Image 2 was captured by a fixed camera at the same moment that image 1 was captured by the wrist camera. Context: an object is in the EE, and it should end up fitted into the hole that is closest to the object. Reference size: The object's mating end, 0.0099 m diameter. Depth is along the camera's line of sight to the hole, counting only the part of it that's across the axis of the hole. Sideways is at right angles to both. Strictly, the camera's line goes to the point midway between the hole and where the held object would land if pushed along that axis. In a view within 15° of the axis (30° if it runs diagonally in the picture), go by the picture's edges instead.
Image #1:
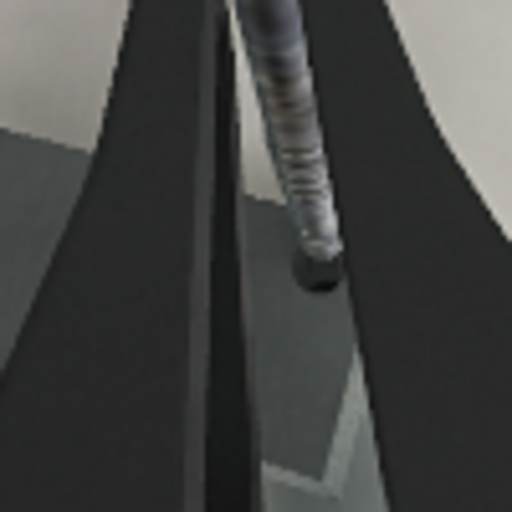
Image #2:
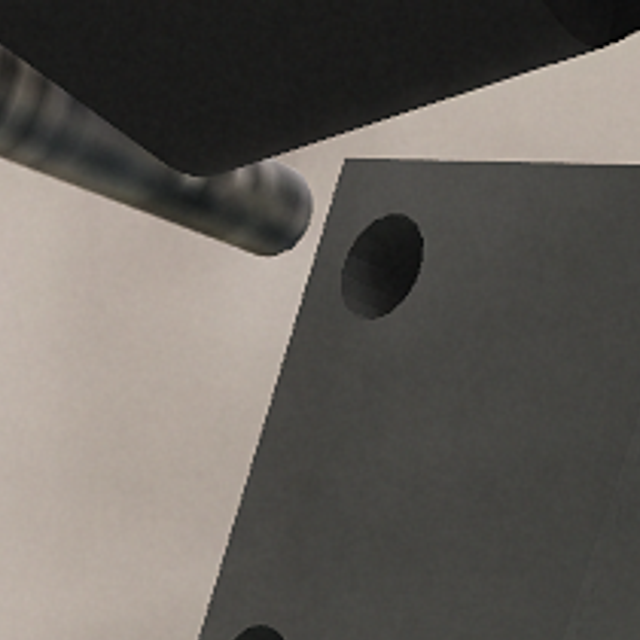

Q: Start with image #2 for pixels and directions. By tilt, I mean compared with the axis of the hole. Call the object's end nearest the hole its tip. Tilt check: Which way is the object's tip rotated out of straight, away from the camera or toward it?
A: The tip is rotated 2° toward the camera.
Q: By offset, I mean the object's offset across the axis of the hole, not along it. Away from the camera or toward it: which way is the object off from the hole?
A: away
